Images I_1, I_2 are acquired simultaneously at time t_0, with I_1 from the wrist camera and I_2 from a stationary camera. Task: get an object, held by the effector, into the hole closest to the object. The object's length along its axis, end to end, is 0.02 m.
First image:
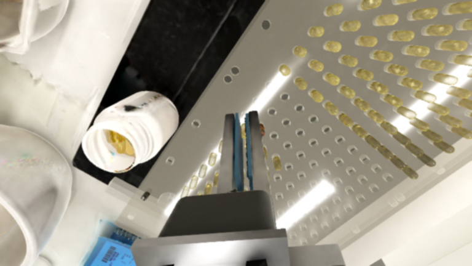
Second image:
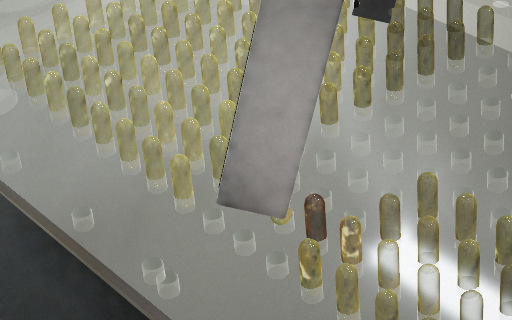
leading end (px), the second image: [281, 223]

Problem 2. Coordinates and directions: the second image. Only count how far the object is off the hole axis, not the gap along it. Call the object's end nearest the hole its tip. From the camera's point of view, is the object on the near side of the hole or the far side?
The near side.
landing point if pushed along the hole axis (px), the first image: [244, 119]
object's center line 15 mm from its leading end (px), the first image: [244, 133]
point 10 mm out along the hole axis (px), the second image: [274, 230]

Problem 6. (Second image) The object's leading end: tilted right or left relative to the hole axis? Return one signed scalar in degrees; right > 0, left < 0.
2

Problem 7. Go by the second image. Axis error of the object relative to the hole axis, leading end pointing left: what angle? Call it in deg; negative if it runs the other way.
-2
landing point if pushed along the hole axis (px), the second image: [284, 259]
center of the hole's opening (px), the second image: [276, 257]

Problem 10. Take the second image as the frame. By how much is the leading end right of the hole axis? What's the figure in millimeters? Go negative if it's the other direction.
2.2

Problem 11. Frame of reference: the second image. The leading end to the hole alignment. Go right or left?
left
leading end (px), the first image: [244, 125]
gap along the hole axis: 12.9 mm
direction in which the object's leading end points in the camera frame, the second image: [0.11, 0.83, 0.54]
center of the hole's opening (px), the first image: [245, 116]
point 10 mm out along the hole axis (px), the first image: [245, 121]
